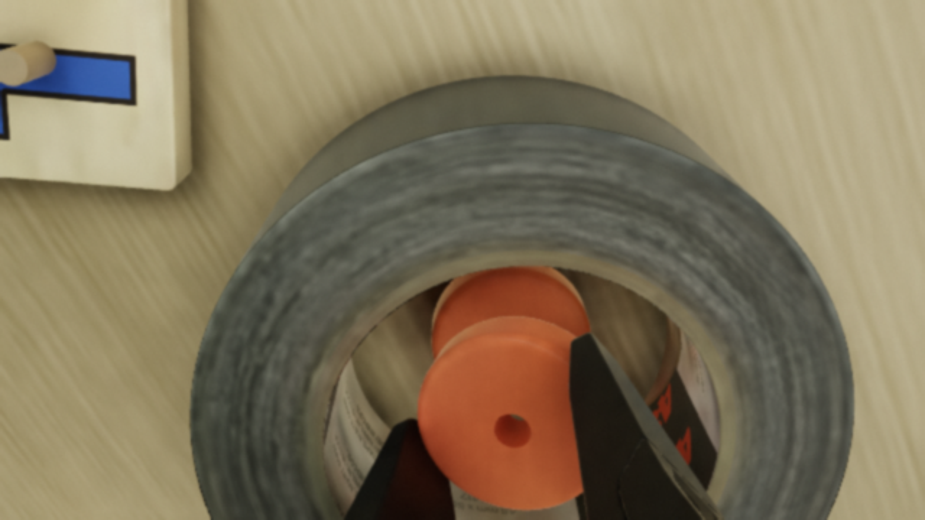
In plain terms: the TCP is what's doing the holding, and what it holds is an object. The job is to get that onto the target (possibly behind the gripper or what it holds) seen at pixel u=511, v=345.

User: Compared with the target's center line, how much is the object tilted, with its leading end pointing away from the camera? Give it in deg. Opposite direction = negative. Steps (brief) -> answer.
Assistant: Leading end at (521, 401)
10 mm back along its center line: (511, 427)
If it were straight, that would be at (525, 429)
The difference has a component of 2.7 px toward the camera
At about 4.7 px/mm, that's 2.7 / 4.7 = 0.6 mm
Its rear end leans asin(0.6 / 10) = 3° that way, so its leading end points away from the camera
Final answer: 3
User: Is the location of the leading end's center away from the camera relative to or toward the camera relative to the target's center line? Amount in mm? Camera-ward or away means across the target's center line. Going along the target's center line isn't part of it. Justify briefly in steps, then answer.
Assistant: Leading end at (521, 401), target at (511, 345)
Gap along the axis ≈ 32.5 mm
Pushed straight on, it lands at (511, 328)
Its miss has a component of 16.5 px toward the camera
Scale that way ≈ 3.92 px/mm
Offset = 16.5 / 3.92 = 4.2 mm
Final answer: toward, 4.2 mm
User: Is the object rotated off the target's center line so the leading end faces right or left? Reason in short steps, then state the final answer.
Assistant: Leading end at (521, 401)
10 mm back along its center line: (511, 427)
If it were straight, that would be at (525, 429)
The difference has a component of 13.8 px left
At about 5.46 px/mm, that's 13.8 / 5.46 = 2.5 mm
Its rear end leans asin(2.5 / 10) = 14° that way, so its leading end points right
Final answer: right
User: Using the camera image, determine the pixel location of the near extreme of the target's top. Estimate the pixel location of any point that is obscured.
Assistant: (501, 271)
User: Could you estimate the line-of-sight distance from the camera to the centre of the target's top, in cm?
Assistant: 20.4 cm
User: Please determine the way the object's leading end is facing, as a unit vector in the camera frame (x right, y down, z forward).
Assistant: [0.25, -0.33, 0.91]
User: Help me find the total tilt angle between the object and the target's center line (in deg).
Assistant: 15°
